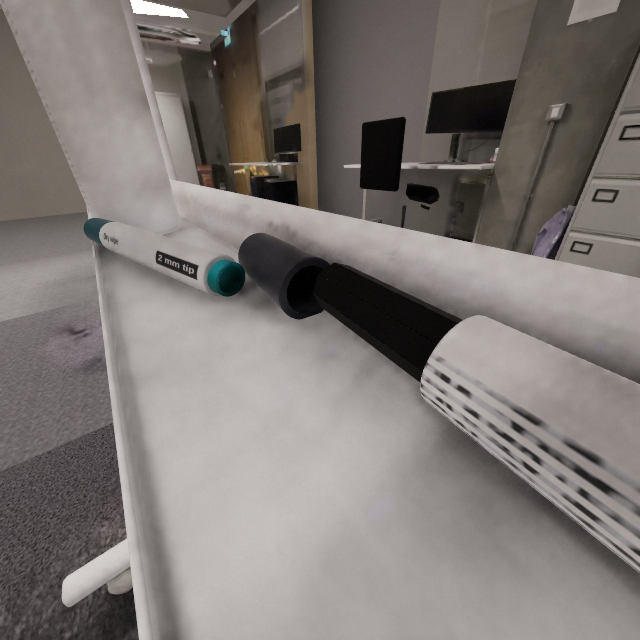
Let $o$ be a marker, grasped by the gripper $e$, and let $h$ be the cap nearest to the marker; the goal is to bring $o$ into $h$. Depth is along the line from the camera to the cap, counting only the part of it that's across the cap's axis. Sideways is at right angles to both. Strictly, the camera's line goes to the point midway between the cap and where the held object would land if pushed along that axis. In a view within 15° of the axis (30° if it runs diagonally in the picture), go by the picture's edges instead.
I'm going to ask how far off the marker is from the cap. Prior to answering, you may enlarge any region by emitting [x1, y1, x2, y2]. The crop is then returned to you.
[190, 120, 450, 380]
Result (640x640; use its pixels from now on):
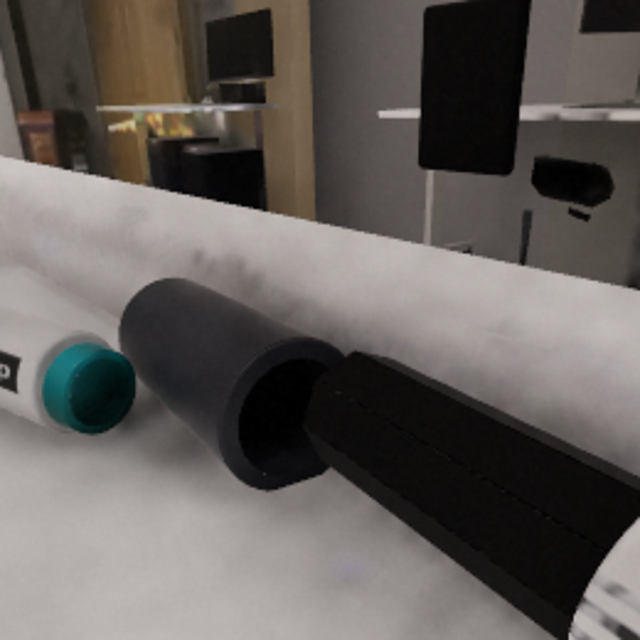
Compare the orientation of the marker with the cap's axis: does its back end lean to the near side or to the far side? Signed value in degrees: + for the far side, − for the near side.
-1
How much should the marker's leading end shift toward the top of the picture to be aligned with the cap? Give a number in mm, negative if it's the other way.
-4.9
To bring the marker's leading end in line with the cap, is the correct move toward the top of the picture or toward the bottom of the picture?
down
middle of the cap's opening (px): (292, 417)
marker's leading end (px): (355, 409)
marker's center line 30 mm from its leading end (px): (560, 535)
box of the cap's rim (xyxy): [236, 357, 344, 474]
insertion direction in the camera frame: [-0.53, -0.43, 0.73]
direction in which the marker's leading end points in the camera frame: [-0.51, -0.43, 0.74]
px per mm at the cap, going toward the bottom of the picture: 8.2
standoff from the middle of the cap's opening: 8.4 mm
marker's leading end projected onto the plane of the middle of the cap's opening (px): (317, 386)
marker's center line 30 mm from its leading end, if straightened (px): (564, 534)
